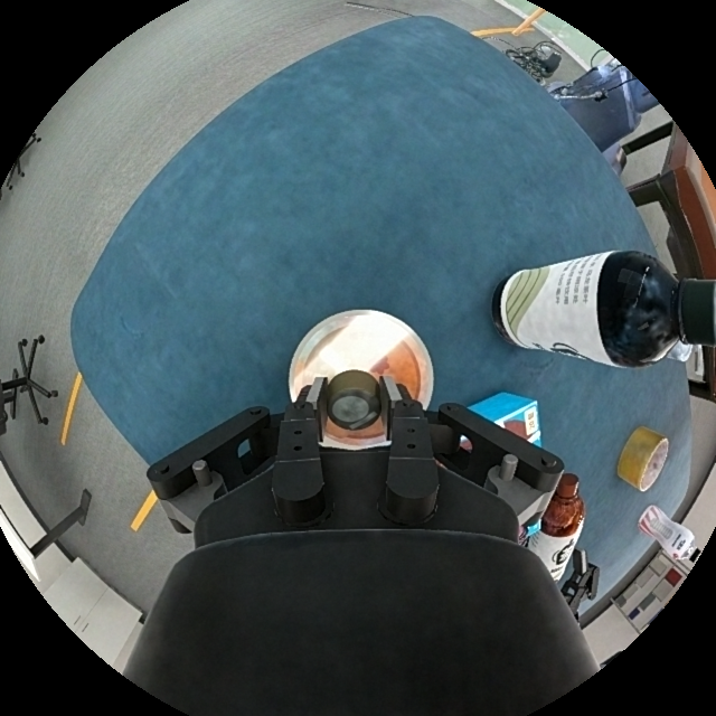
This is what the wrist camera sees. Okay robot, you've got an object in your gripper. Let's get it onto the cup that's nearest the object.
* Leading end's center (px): (353, 391)
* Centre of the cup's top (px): (360, 387)
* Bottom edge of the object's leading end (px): (353, 412)
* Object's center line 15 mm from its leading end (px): (354, 408)
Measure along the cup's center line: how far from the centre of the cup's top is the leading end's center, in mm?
Hard to tell from nearly end-on: about 3 to 21 mm. A side view would settle it.
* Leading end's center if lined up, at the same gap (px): (361, 392)
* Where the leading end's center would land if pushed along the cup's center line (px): (353, 386)
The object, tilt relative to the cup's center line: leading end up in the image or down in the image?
Up
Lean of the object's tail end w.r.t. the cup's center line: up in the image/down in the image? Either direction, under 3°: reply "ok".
Down
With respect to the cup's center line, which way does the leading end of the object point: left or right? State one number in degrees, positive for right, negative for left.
0
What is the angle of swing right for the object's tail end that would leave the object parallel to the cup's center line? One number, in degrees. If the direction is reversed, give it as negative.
0
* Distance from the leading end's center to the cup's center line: 5 mm
